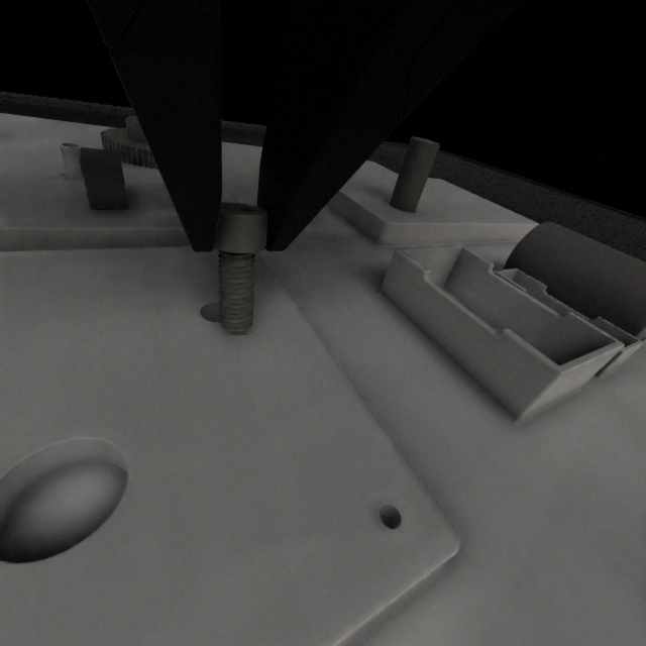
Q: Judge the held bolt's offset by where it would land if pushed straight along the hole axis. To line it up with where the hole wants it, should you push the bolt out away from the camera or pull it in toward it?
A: Push out

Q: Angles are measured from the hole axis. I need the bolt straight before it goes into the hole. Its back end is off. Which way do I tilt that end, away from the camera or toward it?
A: Toward the camera.

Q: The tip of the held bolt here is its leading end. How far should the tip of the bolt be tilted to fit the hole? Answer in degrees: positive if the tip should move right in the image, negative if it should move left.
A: -2°

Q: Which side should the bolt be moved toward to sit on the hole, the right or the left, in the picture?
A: left

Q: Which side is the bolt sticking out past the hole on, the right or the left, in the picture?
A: right

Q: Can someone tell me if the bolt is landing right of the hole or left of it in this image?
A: It's landing right of it.
